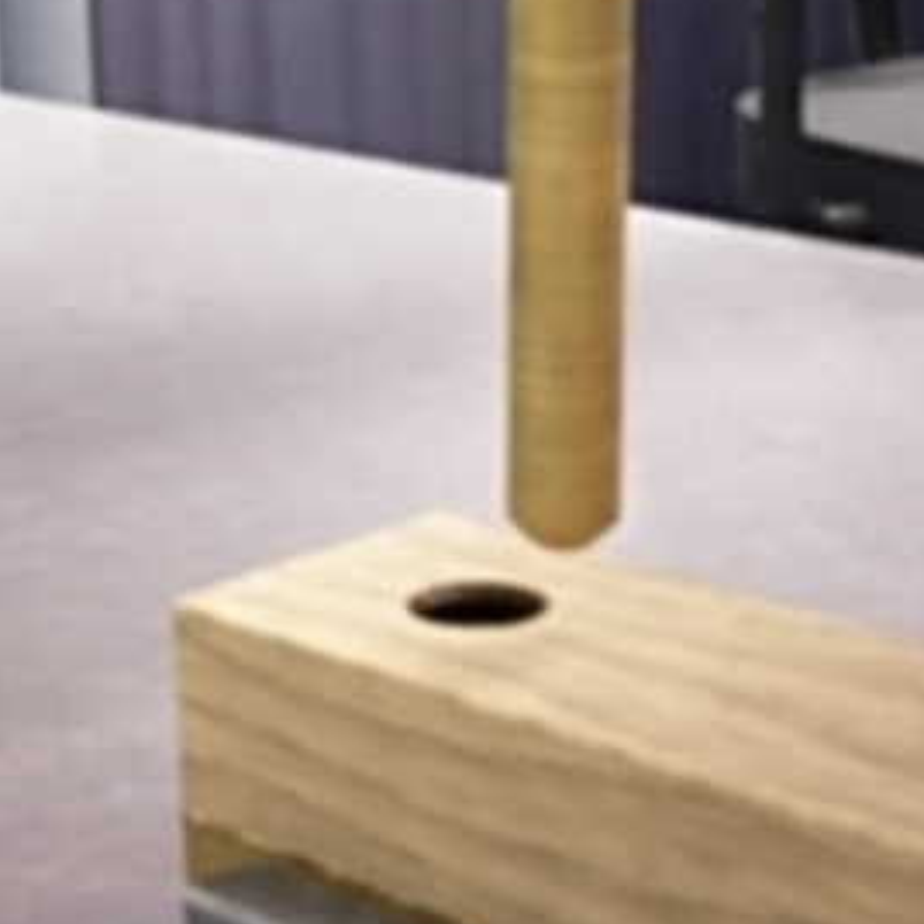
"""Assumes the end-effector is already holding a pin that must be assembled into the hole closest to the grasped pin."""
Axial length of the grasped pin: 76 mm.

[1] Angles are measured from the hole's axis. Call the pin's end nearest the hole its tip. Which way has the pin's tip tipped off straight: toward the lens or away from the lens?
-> Away from the lens, by 3.4°.

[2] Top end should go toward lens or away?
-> away

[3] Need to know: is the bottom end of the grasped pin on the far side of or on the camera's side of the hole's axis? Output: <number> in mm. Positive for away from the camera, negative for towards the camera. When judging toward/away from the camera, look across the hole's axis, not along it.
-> -7

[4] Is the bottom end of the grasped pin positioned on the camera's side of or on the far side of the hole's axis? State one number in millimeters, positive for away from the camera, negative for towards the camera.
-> -7

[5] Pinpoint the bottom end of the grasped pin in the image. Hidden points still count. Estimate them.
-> (562, 540)

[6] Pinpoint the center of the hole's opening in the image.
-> (477, 603)

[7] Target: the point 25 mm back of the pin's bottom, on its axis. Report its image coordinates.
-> (569, 71)

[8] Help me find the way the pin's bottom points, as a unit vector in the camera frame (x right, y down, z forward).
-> [0.02, 0.98, 0.19]

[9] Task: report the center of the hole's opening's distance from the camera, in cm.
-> 18.6 cm

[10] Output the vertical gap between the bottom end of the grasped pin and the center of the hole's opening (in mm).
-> 6 mm

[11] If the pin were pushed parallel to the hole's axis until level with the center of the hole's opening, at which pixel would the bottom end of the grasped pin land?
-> (566, 649)
